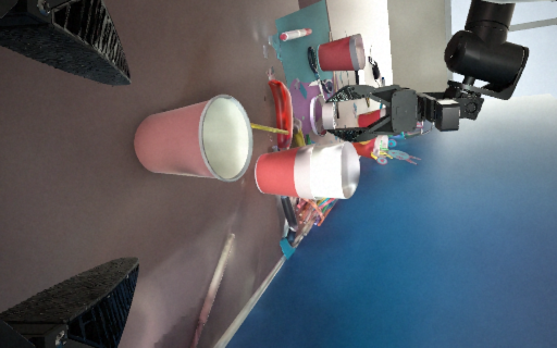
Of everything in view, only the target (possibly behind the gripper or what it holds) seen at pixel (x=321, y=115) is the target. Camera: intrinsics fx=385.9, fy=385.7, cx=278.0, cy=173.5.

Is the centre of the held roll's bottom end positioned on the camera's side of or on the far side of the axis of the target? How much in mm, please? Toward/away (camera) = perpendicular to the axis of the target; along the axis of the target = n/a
Can't tell exactly from this view: somewhere between 7.0 mm to the camera's side and 21.0 mm to the far side. A closer look or another angle would help.

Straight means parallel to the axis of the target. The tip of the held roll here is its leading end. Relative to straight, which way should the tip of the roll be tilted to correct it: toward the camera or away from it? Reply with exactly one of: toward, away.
away

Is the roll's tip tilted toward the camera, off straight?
Yes.

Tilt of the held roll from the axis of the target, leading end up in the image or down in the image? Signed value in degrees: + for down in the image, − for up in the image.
-2

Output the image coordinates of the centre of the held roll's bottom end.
(323, 116)

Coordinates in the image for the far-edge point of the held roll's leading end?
(325, 116)

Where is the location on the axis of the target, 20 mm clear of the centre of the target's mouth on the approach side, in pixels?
(331, 114)

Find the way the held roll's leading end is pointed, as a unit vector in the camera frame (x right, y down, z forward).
[-0.97, 0.02, 0.25]

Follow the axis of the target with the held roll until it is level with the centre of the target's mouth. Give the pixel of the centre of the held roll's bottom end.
(321, 116)

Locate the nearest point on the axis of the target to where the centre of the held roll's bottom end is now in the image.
(324, 115)
